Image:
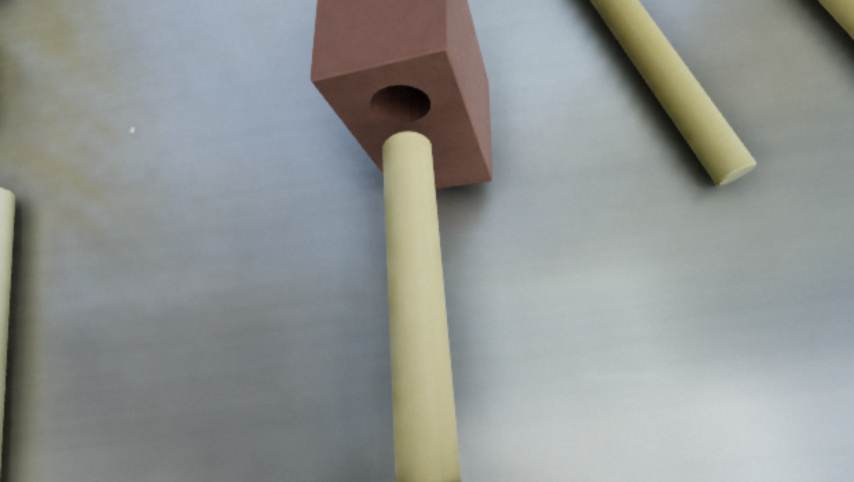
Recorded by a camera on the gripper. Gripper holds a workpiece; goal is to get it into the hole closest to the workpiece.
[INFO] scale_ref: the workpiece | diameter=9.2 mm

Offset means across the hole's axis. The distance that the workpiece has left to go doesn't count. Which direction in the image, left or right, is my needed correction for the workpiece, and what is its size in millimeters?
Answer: Left, 1.3 mm
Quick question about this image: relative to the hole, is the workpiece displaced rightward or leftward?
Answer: It's displaced rightward.
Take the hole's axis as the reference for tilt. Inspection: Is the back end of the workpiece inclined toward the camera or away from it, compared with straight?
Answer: The back end is inclined 7° toward the camera.
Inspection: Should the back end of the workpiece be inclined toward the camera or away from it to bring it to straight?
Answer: The back end should be inclined 7° away from the camera.
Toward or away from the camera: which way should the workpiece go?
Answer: Toward the camera
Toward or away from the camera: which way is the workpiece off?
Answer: Away from the camera
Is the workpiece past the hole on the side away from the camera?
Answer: Yes
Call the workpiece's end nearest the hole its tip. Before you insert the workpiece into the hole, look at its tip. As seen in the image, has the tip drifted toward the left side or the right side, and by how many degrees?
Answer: The left side, 4 degrees
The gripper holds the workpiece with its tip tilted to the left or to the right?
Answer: The tip is tilted to the left.
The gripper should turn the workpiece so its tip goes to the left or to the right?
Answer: So the tip goes to the right.
